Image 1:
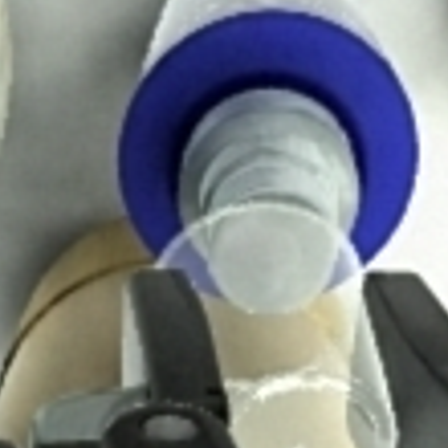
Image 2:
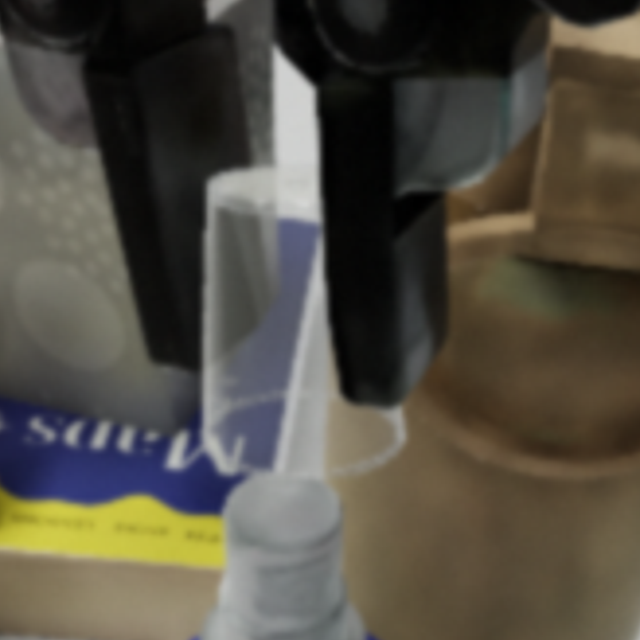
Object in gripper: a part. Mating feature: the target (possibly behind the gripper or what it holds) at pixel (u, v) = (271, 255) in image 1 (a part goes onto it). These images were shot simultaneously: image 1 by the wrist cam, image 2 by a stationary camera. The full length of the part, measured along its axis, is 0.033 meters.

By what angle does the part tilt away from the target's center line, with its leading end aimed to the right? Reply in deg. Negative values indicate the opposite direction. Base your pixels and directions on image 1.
-8
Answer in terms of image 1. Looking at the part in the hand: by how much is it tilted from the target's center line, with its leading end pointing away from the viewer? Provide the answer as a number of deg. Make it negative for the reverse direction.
-13
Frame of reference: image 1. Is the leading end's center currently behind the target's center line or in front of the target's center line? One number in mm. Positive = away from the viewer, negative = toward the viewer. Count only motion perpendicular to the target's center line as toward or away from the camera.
1.0
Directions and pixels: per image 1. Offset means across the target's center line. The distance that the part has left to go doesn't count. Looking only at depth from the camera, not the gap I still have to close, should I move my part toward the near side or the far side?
Toward the near side.
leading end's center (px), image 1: (253, 297)
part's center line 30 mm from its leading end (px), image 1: (295, 438)
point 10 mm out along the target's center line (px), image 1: (273, 278)
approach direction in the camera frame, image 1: [0.15, -0.36, 0.92]
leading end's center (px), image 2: (304, 435)
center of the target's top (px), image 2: (284, 508)
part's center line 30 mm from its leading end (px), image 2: (296, 209)
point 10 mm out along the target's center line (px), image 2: (284, 457)
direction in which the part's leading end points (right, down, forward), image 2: [-0.04, 0.85, 0.52]
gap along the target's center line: 14.0 mm
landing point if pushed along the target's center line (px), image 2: (302, 508)
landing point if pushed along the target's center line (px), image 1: (253, 263)
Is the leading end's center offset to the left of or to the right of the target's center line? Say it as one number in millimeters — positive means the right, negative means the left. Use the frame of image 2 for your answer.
2.7
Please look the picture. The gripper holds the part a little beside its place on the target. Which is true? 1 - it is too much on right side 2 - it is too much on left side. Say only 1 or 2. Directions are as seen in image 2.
1
